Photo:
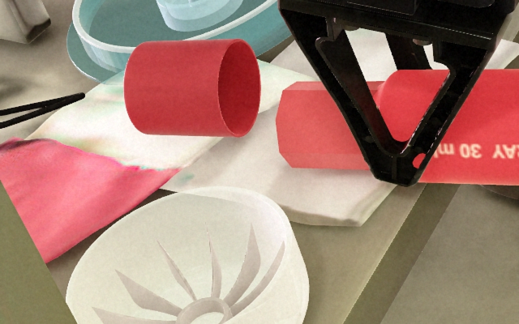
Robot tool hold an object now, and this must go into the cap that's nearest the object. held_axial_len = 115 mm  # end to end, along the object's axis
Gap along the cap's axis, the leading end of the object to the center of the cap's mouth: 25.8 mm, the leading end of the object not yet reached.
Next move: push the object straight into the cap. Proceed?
No. Move the object 1.21 cm toward the top of the picture and 1.14 cm away from the viewer. Then slide it straight in.
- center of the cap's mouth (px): [239, 88]
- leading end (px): [294, 124]
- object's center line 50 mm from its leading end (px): [438, 126]
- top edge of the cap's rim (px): [239, 41]
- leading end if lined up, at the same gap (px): [308, 88]
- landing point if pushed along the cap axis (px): [224, 123]
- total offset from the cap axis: 1.67 cm
